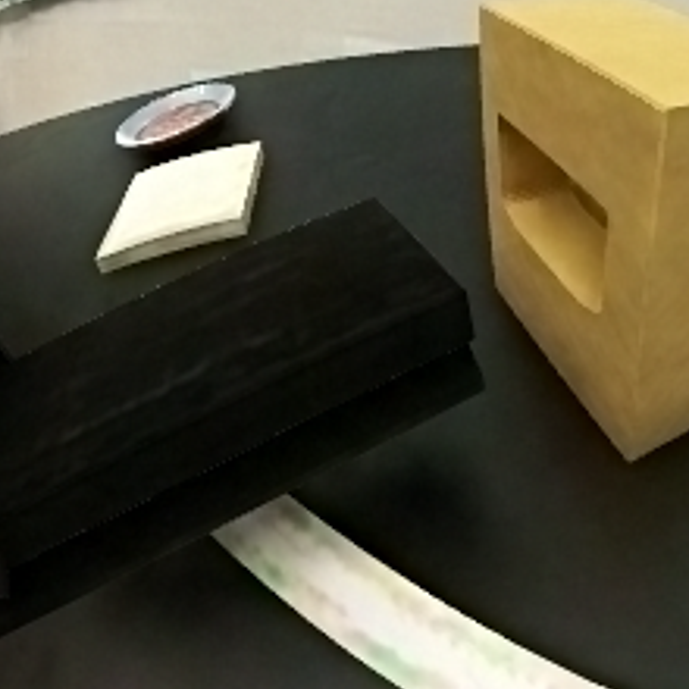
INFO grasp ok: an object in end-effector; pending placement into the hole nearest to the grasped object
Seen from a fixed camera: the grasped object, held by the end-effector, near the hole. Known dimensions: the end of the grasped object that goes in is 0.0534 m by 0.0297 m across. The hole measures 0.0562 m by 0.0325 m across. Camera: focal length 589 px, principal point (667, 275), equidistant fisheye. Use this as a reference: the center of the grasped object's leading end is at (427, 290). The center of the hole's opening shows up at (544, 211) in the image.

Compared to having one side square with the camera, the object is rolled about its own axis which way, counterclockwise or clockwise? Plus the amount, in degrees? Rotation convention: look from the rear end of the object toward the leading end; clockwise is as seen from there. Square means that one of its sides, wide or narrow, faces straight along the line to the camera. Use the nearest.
clockwise, 33.6 degrees
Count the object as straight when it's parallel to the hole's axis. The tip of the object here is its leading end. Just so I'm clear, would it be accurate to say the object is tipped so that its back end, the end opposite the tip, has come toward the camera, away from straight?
Yes
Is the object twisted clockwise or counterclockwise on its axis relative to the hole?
counterclockwise
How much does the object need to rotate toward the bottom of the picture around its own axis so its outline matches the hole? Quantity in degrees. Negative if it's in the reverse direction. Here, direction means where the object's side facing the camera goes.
6.8
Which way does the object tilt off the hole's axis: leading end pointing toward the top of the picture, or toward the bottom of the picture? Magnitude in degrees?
up, 3.6 degrees
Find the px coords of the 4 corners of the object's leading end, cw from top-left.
(375, 193), (470, 286), (495, 404), (399, 292)
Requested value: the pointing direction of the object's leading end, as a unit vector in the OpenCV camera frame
[0.72, -0.36, 0.59]
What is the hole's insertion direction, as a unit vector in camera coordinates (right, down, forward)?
[0.80, -0.31, 0.52]
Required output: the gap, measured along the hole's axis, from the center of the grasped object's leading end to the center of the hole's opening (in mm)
33.7 mm
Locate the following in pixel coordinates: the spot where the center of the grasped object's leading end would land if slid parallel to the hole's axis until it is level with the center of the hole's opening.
(557, 246)
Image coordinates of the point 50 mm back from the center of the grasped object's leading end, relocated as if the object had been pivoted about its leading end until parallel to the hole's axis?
(222, 364)
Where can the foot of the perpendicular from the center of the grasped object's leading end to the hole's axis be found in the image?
(414, 251)
